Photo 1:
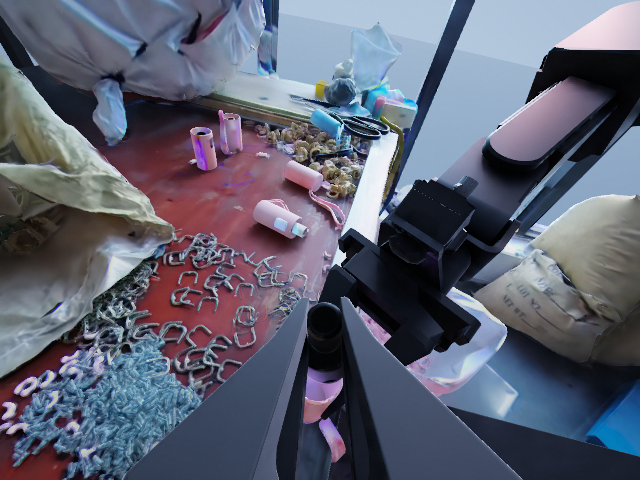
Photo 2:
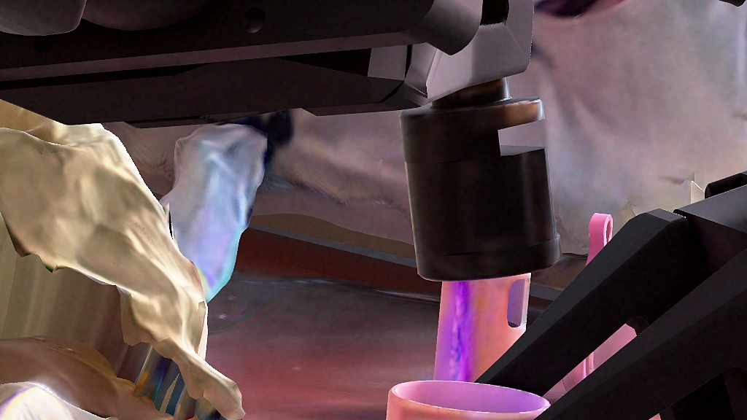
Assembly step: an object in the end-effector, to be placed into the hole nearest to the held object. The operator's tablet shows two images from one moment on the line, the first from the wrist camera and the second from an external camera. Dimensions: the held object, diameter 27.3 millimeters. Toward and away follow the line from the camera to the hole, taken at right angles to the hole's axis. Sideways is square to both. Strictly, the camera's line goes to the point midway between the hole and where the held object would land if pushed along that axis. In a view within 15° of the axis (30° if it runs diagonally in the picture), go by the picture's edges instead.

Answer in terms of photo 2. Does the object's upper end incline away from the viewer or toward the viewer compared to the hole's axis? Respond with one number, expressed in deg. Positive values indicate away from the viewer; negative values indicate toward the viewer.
-1
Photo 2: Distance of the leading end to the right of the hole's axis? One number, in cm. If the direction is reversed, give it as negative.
0.15
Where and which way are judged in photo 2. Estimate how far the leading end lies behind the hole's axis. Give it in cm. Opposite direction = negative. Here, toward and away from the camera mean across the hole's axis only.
0.14
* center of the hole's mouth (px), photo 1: [318, 374]
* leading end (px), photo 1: [325, 355]
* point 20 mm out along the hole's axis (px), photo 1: [323, 362]
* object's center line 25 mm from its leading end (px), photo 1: [325, 341]
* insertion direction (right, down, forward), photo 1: [-0.14, 0.70, 0.70]
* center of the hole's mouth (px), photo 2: [470, 396]
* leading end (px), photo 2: [490, 269]
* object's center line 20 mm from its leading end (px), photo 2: [478, 163]
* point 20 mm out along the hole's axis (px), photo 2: [480, 292]
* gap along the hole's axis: 2.44 cm
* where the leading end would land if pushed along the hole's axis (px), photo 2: [478, 396]
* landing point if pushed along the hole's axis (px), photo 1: [319, 371]
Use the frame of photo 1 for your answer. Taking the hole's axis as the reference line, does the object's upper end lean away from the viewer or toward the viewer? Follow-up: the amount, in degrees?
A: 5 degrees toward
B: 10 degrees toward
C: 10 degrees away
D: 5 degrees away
B
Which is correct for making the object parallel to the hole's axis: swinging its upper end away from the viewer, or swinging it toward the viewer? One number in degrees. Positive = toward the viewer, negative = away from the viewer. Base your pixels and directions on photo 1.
-10
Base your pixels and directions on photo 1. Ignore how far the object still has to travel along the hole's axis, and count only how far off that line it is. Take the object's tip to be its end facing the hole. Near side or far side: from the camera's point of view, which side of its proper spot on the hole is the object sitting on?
Far side
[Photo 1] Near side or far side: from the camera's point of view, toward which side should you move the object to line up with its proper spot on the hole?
Near side
